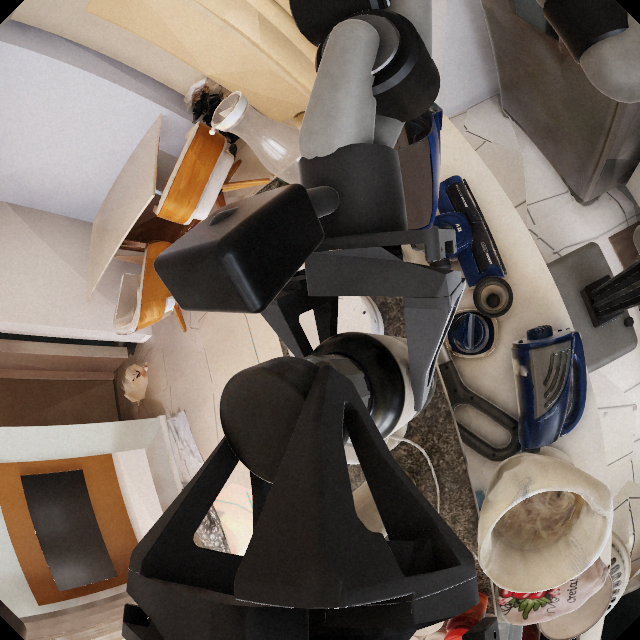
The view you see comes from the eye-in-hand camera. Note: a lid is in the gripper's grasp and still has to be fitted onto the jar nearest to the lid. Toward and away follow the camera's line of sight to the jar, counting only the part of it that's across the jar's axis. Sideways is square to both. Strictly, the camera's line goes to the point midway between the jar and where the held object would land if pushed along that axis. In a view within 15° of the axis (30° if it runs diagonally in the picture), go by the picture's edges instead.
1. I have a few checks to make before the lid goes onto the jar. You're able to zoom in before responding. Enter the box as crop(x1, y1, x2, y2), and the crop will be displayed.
crop(220, 300, 420, 500)
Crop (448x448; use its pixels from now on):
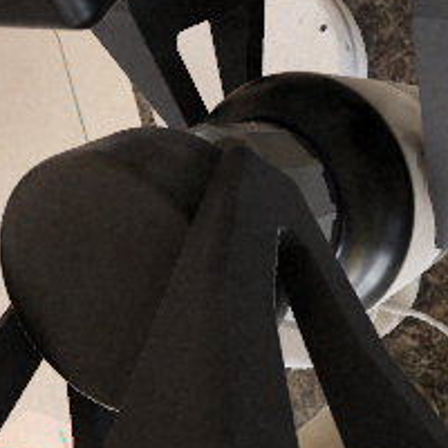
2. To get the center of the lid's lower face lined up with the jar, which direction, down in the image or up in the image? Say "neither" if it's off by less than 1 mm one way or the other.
Up
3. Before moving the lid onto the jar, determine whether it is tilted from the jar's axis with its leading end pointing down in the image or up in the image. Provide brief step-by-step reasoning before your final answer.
Leading end at [172, 251]
20 mm back along its center line: [107, 296]
If it were straight, that would be at [93, 270]
The difference has a component of 28.1 px down in the image
At about 6.38 px/mm, that's 28.1 / 6.38 = 4.4 mm
Its rear end leans asin(4.4 / 20) = 13° that way, so its leading end points up in the image
Answer: Up
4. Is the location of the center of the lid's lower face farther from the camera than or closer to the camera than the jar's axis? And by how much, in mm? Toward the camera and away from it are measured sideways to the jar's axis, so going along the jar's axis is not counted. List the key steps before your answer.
Leading end at [172, 251], jar at [209, 222]
Gap along the axis ≈ 18.9 mm
Pushed straight on, it lands at [229, 236]
Its miss has a component of 16.5 px closer to the camera
Scale that way ≈ 4.06 px/mm
Offset = 16.5 / 4.06 = 4.1 mm
Answer: Closer, 4.1 mm
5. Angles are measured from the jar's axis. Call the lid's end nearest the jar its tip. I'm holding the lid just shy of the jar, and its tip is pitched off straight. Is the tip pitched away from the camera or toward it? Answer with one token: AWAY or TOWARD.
AWAY
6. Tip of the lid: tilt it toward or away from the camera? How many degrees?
Toward, 3°
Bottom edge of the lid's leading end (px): [218, 364]
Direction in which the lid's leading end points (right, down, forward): [0.44, -0.10, 0.89]
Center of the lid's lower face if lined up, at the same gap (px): [150, 235]
